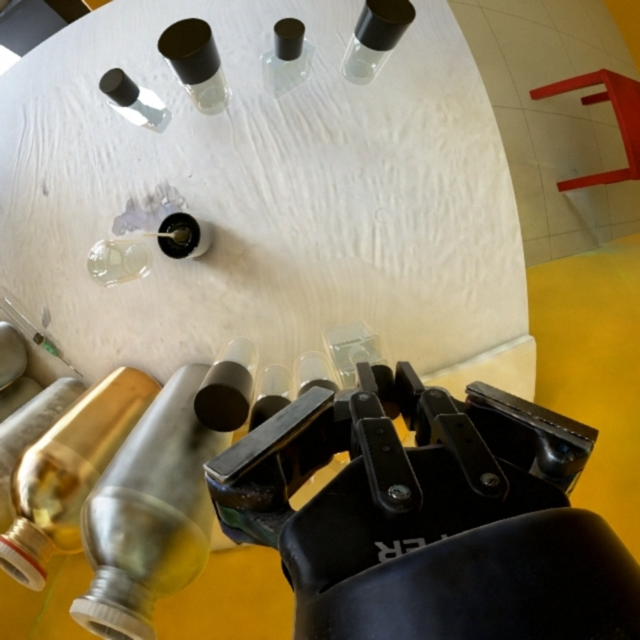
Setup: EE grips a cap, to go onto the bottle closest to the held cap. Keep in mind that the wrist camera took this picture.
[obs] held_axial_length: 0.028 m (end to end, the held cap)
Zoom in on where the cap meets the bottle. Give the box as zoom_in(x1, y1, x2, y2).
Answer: zoom_in(320, 330, 420, 430)
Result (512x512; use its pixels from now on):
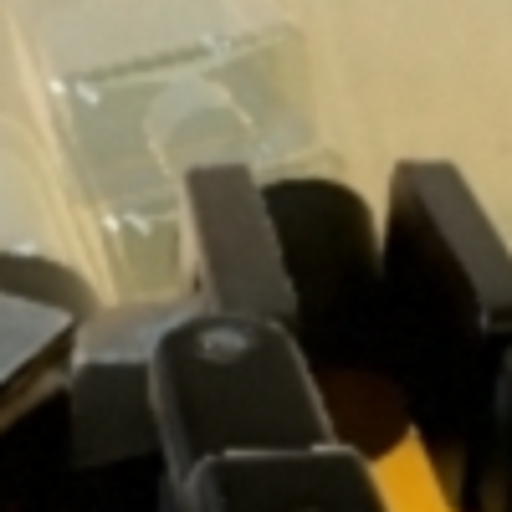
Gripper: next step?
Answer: Swing the cap's back end 6° right and 22° up in the image, pivoting on its leading end. Shift the cap 4 mm left and 2 mm up in the image. Then guide it straight on.
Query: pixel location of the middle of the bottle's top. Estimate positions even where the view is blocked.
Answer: [211, 152]
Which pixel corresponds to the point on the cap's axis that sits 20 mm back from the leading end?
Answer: [317, 372]
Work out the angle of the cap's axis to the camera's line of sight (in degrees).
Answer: 47°
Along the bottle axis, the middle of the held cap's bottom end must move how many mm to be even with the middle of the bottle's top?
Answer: 23 mm
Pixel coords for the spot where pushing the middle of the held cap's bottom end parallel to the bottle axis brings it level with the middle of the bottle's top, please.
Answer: [242, 165]
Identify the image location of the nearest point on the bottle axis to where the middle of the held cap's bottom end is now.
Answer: [259, 225]
